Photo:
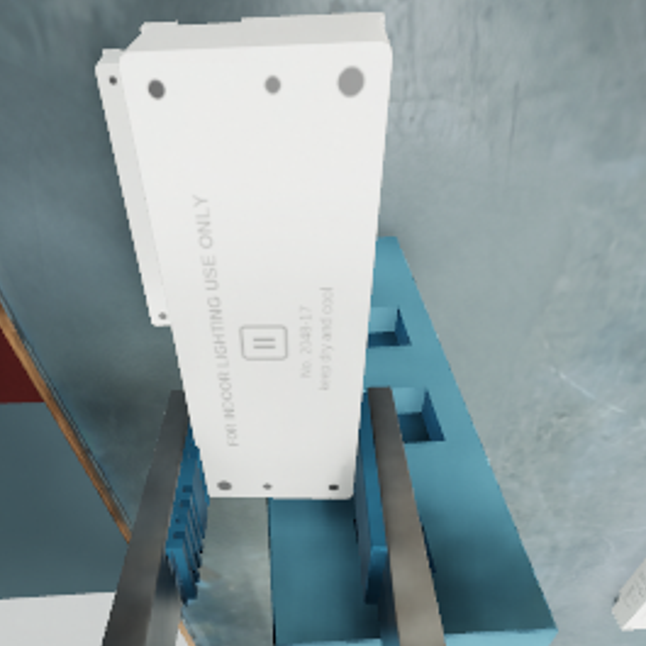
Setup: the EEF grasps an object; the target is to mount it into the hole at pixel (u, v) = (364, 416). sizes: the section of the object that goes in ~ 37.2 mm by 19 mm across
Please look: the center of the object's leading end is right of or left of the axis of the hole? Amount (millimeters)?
left, 23.1 mm

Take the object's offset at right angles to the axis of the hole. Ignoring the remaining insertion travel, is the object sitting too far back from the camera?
No.

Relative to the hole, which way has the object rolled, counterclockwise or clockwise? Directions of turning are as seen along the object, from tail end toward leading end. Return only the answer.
clockwise

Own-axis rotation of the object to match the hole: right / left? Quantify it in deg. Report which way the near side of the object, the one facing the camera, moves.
right, 5.6 degrees

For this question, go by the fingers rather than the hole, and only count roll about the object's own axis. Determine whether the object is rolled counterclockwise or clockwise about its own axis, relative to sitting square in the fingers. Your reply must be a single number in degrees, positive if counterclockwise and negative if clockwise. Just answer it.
-1.4

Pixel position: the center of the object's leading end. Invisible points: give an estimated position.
(280, 470)

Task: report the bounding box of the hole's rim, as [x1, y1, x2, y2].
[290, 386, 445, 450]

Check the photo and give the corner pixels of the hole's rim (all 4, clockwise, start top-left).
(290, 395), (426, 386), (445, 440), (296, 450)

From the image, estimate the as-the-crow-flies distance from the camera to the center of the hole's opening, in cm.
17.2 cm

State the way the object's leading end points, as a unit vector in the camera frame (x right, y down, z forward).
[0.05, 0.68, 0.73]

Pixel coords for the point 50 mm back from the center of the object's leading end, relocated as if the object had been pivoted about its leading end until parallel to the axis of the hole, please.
(271, 304)

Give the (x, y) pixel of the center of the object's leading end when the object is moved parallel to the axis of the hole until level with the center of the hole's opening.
(280, 480)

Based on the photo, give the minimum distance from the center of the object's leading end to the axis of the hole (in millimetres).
34.6 mm
